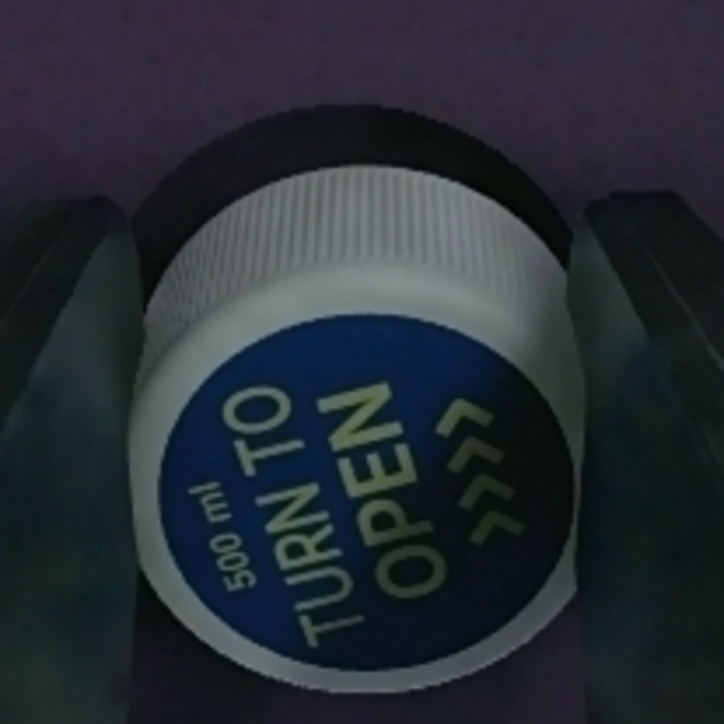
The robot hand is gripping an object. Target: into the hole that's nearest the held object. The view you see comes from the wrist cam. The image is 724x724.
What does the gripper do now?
Swing the object's rear end 6° to the near side, pivoting on its leading end. Then push it straight in.
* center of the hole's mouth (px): (348, 354)
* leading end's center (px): (365, 379)
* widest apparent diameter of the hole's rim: 504 px
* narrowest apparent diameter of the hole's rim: 471 px
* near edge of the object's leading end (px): (369, 164)
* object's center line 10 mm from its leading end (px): (366, 453)
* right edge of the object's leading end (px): (591, 382)
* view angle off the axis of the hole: 20°
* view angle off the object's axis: 27°
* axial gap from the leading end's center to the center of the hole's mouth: 4 mm
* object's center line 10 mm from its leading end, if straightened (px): (364, 437)
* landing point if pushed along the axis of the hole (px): (365, 357)
